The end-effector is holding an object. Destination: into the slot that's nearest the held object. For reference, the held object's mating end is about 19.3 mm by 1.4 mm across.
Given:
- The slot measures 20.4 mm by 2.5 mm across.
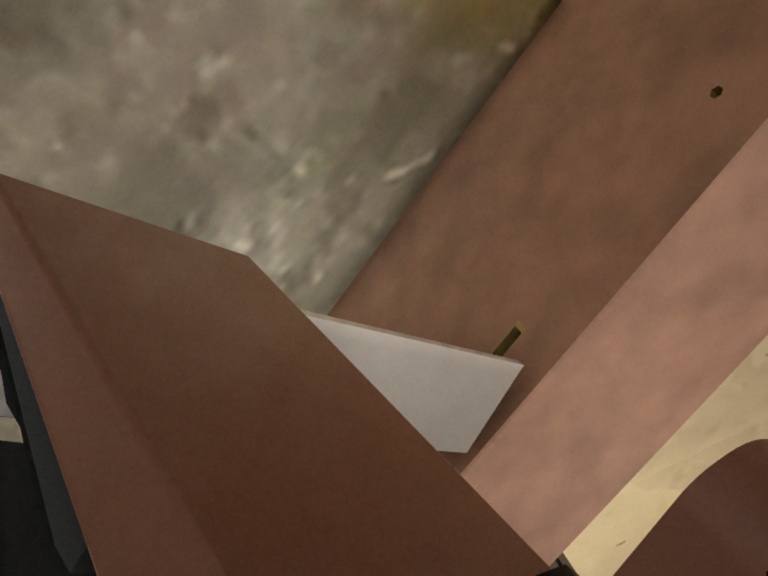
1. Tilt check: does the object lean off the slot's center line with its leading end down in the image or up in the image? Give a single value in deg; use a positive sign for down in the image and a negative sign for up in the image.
-7
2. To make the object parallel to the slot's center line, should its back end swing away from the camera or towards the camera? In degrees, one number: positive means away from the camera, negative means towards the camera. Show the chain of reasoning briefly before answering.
Leading end at (493, 407)
30 mm back along its center line: (376, 385)
If it were straight, that would be at (359, 350)
The difference has a component of 25.4 px towards the camera
At about 4.04 px/mm, that's 25.4 / 4.04 = 6.3 mm
Its back end leans asin(6.3 / 30) = 12° that way, so its leading end points away from the camera
So: 12
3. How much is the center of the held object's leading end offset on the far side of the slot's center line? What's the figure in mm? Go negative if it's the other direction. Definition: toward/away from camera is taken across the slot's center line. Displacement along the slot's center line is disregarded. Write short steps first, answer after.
Leading end at (493, 407), slot at (484, 370)
Gap along the axis ≈ 7.0 mm
Pushed straight in, it lands at (520, 419)
Its miss has a component of 52.4 px towards the camera
Scale that way ≈ 3.98 px/mm
Offset = 52.4 / 3.98 = 13.2 mm
So: -13.2
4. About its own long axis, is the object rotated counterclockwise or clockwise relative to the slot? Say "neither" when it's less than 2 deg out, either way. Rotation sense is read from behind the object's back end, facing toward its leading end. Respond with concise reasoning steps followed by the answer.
Across its leading end, its midline runs from (464, 450) to (522, 363)
Matched to the slot, that would run from (461, 446) to (526, 367)
So it's rolled about 6° counterclockwise
So: counterclockwise
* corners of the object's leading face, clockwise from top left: (520, 361), (525, 366), (467, 452), (462, 447)
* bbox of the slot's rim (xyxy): [448, 325, 521, 414]
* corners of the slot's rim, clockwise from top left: (515, 325), (521, 333), (453, 414), (448, 405)
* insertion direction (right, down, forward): [0.74, 0.37, 0.57]
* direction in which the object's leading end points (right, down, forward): [0.65, 0.21, 0.73]
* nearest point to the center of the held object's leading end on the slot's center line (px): (458, 358)
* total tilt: 14 deg
